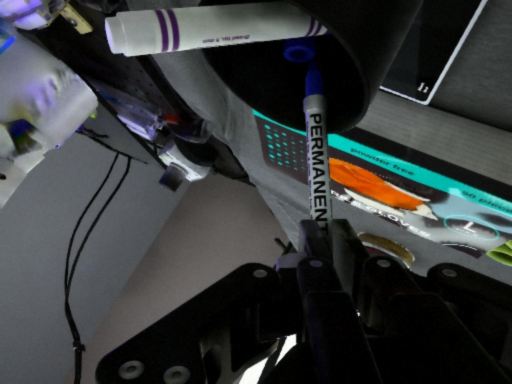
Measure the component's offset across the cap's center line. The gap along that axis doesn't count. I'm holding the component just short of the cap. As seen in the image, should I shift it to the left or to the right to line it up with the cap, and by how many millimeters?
To the left, 7.4 mm

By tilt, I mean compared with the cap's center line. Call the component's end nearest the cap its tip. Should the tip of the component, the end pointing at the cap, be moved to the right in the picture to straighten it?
Yes

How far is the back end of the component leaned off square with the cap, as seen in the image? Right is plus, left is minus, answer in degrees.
5°

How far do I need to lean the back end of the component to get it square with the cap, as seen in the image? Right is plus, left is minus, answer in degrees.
-5°

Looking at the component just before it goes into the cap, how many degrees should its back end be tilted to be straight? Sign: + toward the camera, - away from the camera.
-6°

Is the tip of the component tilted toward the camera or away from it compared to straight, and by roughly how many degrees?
Away from the camera, 6°
